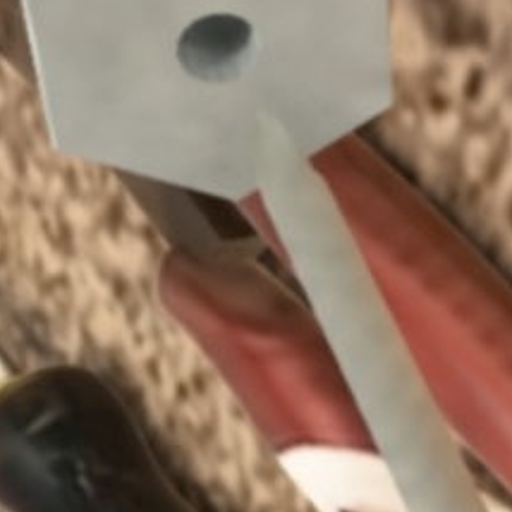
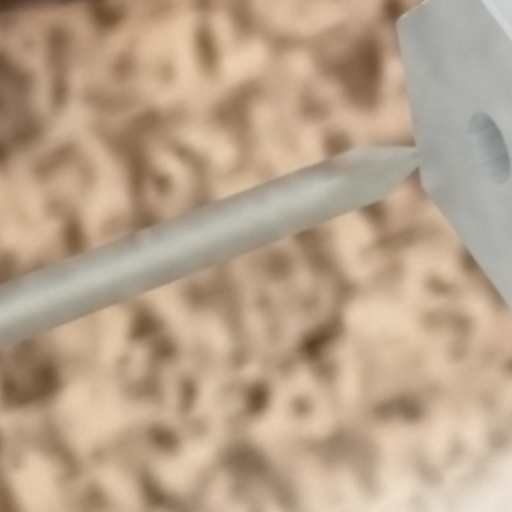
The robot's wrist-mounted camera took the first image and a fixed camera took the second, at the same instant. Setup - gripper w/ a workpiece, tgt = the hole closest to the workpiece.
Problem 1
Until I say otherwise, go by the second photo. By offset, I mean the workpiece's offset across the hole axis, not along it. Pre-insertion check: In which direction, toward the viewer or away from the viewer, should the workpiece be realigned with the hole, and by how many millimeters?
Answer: Toward the viewer, 3.3 mm

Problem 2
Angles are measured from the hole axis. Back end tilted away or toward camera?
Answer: away

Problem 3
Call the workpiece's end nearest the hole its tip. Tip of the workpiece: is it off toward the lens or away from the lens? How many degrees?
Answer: Toward the lens, 7°

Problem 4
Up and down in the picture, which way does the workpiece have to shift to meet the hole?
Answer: Down

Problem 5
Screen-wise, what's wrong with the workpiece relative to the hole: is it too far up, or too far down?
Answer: It's too far up on the screen.
